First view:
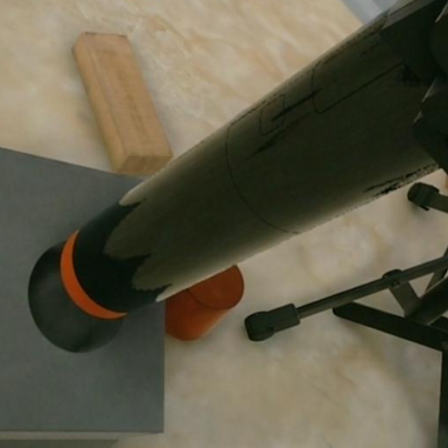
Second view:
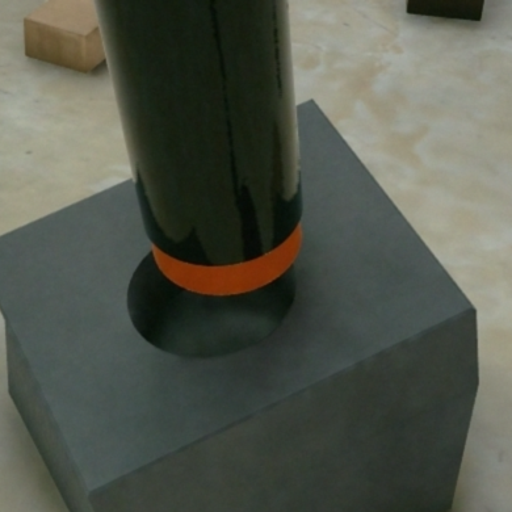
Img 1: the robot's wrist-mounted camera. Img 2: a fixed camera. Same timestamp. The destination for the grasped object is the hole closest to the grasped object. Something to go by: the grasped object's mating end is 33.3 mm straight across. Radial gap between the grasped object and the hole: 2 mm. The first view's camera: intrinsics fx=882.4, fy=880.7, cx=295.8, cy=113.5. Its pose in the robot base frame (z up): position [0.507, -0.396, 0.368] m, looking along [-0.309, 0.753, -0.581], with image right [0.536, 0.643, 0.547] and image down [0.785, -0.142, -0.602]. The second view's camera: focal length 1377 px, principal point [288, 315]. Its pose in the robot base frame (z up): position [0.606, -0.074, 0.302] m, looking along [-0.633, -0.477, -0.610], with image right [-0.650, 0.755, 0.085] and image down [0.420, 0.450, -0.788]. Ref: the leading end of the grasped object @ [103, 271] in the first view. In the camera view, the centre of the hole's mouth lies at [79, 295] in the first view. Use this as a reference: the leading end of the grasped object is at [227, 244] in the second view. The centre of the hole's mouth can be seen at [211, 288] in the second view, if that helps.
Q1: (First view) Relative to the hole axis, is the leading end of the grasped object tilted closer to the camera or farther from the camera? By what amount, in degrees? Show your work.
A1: If it were straight, the grasped object would be seen about 34° from end-on
It's seen about 34° from end-on
Its back end leans 34 - 34 = 0°
=> 0°
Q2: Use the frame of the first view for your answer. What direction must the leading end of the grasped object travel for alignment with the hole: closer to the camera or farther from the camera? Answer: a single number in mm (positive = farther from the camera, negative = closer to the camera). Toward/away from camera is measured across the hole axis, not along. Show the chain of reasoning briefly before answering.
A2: The first view: leading end at [103, 271], hole at [79, 295]
The second view: leading end at [227, 244], hole at [211, 288]
Let g be the gap along the axis, d the offset away from the first view's camera, and s the offset downward in the first view
s ≈ -4.7 mm
In the first view it looks 9.2 mm out along the axis: 0.54 g + 0.84 d + 0.01 s = 9.2
In the second view it looks 8.0 mm out along the axis: 0.65 g - 0.61 d - 0.45 s = 8.0
Solving: g = 12.1 mm, d = 3.2 mm
=> -3.2
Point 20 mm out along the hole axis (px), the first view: [113, 283]
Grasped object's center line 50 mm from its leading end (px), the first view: [190, 220]
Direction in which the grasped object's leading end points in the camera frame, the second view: [0.07, 0.68, 0.73]
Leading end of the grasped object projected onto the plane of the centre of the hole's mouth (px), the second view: [236, 280]
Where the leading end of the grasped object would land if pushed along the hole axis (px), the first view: [83, 278]
